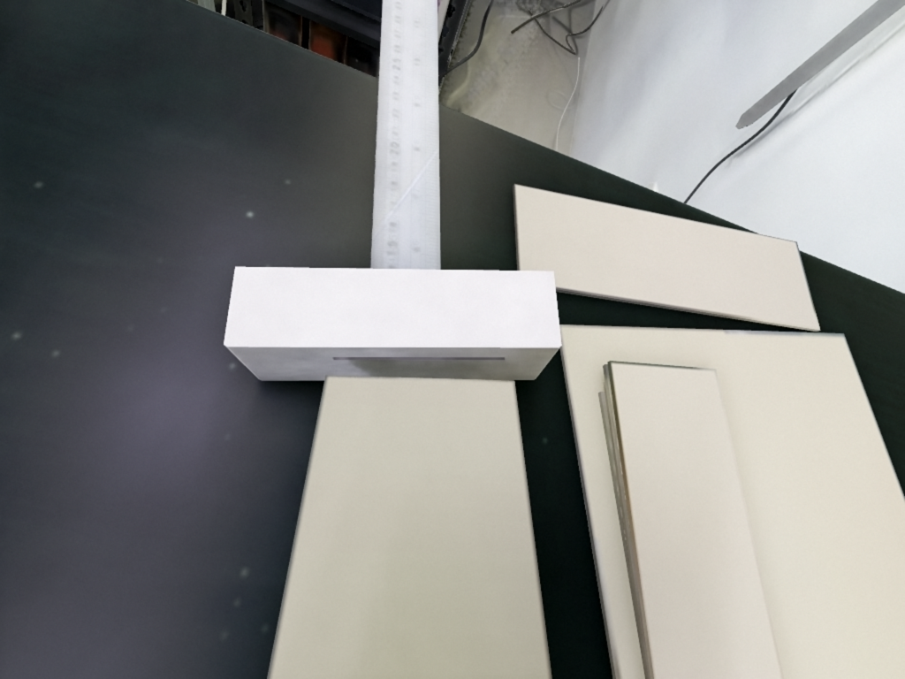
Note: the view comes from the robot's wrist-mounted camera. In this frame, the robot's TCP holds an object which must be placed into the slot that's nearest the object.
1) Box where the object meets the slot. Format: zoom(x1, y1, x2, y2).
zoom(180, 149, 710, 679)
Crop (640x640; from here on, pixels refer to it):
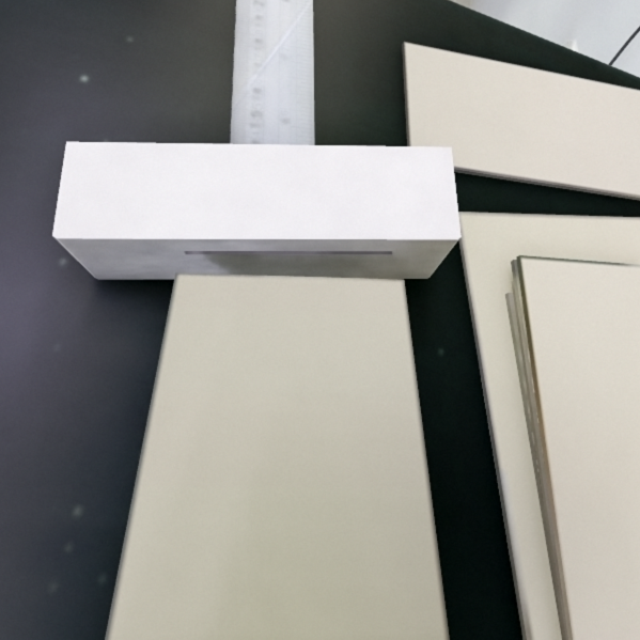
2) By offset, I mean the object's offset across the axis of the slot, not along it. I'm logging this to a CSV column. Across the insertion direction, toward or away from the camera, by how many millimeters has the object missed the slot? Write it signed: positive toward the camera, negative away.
11.6
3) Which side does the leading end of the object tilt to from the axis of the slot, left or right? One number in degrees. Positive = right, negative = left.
1
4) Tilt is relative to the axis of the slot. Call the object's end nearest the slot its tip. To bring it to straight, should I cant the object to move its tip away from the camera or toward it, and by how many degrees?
Tip toward the camera, 21°
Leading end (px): (291, 278)
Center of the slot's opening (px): (290, 252)
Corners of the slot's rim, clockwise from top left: (183, 251), (394, 251), (392, 254), (185, 254)
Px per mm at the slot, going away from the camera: 1.3
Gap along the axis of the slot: 10.1 mm
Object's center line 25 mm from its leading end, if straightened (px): (291, 391)
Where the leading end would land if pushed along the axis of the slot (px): (291, 236)
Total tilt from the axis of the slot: 21 degrees
